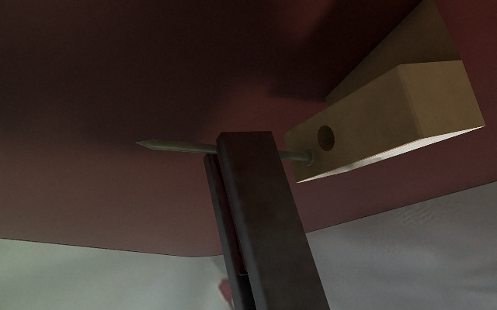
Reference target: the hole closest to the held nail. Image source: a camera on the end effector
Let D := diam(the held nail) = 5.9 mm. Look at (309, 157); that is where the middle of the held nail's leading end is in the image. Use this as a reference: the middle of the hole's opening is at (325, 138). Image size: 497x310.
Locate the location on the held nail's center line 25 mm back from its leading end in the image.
(245, 151)
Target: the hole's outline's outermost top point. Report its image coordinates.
(323, 125)
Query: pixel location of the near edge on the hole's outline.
(334, 136)
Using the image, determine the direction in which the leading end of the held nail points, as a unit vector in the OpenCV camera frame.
[0.91, 0.07, 0.40]
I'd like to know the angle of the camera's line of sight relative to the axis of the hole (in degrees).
51
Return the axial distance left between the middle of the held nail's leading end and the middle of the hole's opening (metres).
0.0037
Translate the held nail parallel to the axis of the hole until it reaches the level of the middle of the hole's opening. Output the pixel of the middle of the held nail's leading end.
(317, 155)
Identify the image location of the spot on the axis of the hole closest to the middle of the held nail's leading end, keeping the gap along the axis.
(317, 139)
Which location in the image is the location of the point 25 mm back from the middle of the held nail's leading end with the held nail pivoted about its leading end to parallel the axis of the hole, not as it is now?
(247, 169)
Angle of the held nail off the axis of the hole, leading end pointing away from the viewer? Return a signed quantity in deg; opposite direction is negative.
-2
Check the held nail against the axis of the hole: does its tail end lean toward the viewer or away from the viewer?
away
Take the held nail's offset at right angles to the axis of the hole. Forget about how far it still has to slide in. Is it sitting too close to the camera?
No
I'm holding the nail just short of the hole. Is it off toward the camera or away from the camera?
It's off away from the camera.
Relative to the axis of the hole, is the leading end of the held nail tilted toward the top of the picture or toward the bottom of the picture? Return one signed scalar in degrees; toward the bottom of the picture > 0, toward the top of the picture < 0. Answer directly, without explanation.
14
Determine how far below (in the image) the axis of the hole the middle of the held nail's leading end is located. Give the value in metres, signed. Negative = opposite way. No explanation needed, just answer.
0.0055
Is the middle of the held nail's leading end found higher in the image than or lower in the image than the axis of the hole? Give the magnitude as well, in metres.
0.0055 m lower
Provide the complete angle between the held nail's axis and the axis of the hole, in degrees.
14
